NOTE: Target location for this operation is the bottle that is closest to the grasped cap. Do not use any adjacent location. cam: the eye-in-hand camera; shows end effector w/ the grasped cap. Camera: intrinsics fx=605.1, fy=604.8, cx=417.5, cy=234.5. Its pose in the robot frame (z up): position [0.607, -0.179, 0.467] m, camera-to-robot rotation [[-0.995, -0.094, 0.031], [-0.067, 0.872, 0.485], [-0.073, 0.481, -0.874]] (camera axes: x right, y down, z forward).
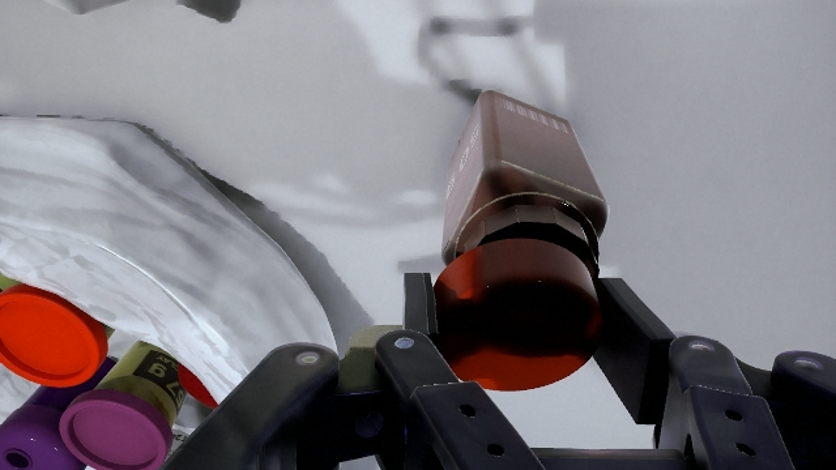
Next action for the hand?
Swing the grasped cap's rear end 3° to the left and 10° toward the viewer, pivoting on its leading end. Move the grasped cap 5.8 mm to the right and 1.0 mm toward the viewer. Then guide it straight on.
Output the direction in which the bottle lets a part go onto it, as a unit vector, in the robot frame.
[0.00, 0.00, -1.00]
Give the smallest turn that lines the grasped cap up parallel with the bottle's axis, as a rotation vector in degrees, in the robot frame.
[9, 6, 0]
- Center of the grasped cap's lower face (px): [510, 300]
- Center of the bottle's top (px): [529, 281]
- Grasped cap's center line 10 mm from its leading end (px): [516, 327]
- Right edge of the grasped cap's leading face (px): [592, 288]
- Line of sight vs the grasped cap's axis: 45°
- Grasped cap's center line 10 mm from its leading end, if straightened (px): [513, 322]
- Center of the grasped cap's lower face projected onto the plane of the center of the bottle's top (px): [509, 287]
